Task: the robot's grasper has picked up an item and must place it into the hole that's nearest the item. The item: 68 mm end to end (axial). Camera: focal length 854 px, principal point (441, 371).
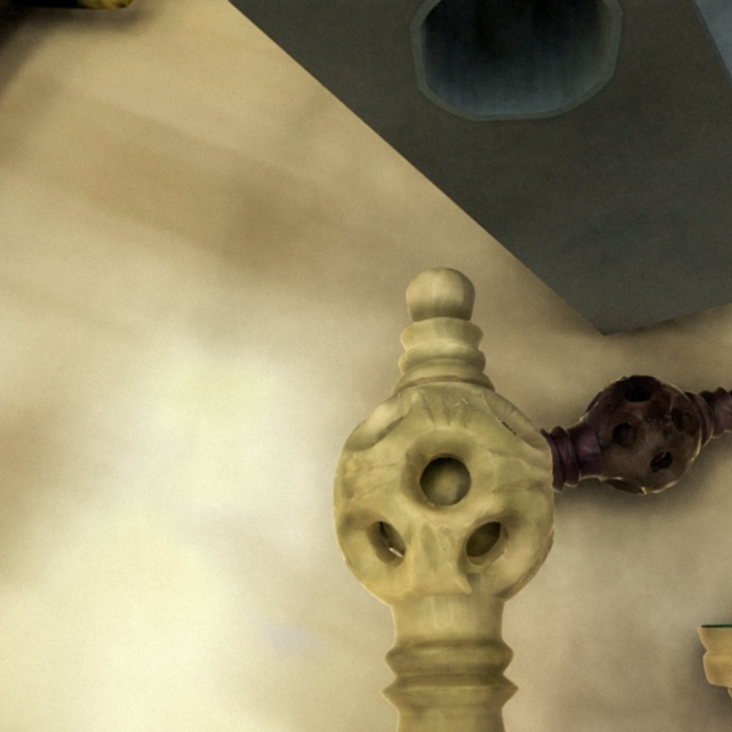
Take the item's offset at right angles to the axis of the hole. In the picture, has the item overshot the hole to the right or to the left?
It has overshot to the left.
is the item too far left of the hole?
yes
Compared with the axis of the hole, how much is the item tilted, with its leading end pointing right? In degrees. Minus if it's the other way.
-1
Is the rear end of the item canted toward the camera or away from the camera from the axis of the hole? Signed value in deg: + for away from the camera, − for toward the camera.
0
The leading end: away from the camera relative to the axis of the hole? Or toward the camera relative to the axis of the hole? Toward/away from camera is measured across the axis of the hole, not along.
Away
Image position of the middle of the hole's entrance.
(515, 51)
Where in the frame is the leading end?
(440, 272)
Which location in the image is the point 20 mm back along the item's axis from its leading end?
(446, 447)
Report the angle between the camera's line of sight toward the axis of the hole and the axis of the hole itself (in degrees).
47
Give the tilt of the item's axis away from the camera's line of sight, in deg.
61
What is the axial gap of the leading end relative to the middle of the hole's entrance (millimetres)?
28.9
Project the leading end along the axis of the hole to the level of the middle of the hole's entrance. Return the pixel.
(436, 66)
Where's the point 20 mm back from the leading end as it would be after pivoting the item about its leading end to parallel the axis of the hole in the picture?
(443, 447)
